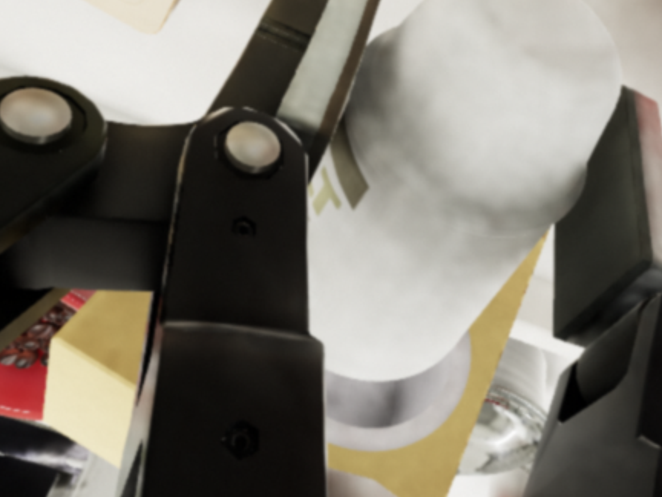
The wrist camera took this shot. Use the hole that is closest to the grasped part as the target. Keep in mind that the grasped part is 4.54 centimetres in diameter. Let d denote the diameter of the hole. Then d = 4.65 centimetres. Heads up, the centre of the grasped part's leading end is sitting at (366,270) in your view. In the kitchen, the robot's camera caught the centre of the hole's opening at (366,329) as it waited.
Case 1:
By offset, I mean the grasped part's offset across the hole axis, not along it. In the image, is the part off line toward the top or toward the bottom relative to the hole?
Toward the bottom
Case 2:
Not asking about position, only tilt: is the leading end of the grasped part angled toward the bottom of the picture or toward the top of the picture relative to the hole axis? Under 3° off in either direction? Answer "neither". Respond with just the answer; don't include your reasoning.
neither
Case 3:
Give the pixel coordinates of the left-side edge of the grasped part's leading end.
(252,244)
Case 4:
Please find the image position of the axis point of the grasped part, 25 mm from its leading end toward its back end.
(414,203)
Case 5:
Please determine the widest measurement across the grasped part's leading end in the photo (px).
229 px
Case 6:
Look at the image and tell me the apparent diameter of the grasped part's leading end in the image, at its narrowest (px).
192 px
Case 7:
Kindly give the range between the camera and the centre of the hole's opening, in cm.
18.0 cm
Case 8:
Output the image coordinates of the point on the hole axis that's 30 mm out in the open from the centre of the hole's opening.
(415,271)
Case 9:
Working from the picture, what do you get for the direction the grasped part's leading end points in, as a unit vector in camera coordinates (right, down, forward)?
[-0.43, 0.58, 0.70]
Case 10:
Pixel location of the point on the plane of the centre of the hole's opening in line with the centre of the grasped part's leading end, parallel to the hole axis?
(316,337)
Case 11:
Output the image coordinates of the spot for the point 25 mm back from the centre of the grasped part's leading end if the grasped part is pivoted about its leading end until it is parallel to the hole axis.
(415,204)
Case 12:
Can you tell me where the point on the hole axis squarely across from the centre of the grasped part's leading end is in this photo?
(421,264)
